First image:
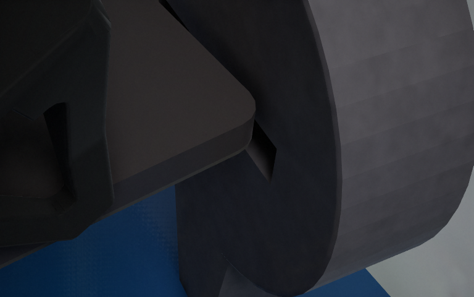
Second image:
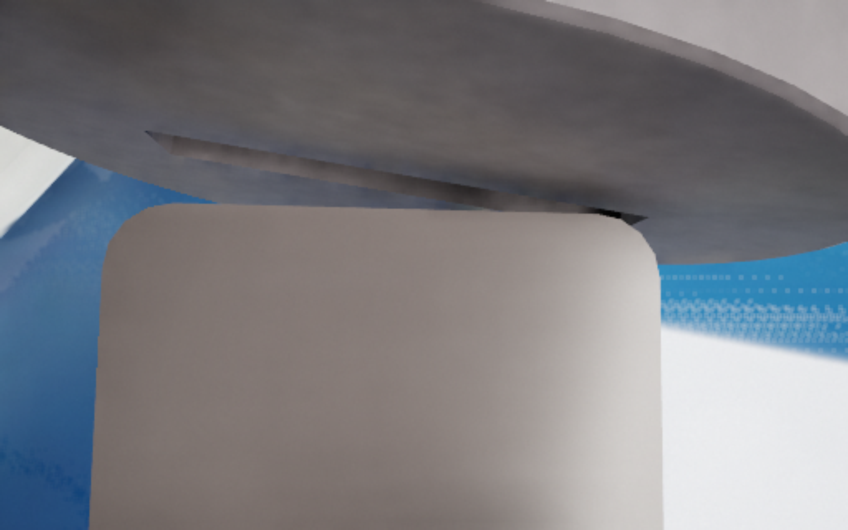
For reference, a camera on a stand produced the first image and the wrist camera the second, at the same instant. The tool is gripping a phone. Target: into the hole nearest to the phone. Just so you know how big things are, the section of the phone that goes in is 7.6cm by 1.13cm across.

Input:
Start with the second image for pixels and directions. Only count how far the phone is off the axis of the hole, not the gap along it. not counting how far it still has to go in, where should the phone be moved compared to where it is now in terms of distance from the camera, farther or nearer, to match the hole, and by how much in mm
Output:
farther, 14.9 mm
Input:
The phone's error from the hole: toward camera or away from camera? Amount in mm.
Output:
Toward camera, 14.9 mm.
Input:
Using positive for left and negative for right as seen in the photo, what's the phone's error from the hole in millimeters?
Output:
+0.8 mm
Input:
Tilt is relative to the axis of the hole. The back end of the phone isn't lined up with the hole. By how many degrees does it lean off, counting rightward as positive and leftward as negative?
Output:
+8°
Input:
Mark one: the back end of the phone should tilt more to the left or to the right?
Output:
left
